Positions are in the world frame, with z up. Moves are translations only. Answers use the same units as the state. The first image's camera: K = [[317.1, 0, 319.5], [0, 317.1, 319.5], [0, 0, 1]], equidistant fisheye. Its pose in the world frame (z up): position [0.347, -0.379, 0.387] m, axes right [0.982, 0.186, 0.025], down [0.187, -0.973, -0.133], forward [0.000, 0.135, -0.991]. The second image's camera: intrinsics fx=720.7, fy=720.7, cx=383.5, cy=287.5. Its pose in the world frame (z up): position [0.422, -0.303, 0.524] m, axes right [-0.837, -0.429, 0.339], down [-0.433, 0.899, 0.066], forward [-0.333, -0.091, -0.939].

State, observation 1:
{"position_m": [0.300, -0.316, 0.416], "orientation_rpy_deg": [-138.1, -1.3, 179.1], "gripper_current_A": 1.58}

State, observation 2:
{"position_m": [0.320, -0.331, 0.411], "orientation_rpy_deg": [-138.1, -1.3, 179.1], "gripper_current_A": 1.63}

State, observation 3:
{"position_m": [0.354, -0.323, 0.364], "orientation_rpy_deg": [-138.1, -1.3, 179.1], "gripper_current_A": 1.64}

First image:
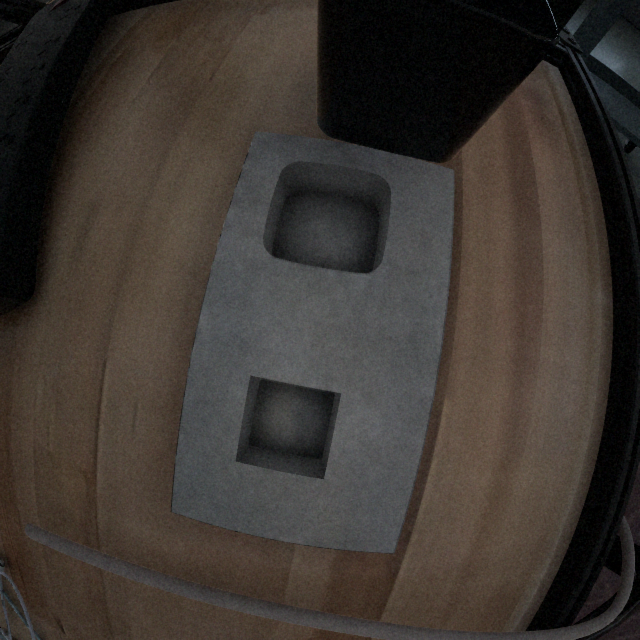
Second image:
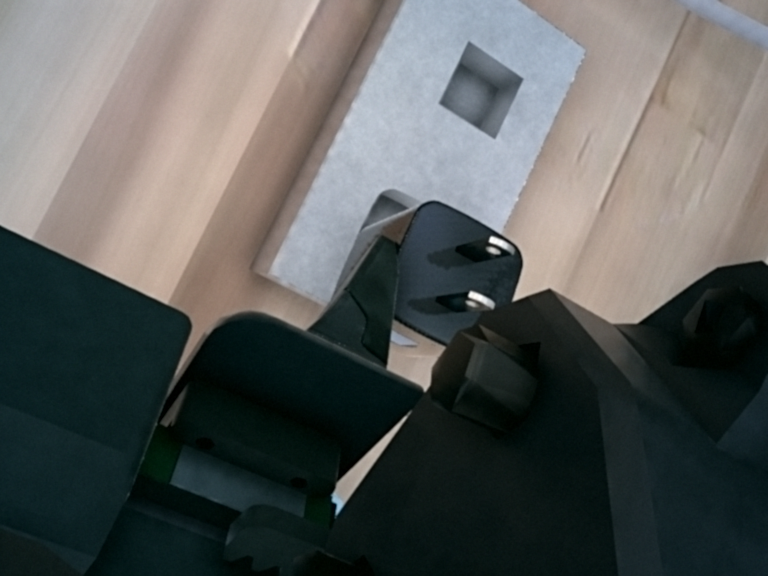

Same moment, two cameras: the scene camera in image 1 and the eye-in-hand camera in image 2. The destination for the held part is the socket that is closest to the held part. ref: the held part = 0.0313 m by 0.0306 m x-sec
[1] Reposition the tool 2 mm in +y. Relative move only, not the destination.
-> [0.000, 0.002, 0.000]

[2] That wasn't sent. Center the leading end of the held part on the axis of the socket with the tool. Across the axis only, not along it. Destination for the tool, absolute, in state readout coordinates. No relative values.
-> [0.344, -0.340, 0.364]
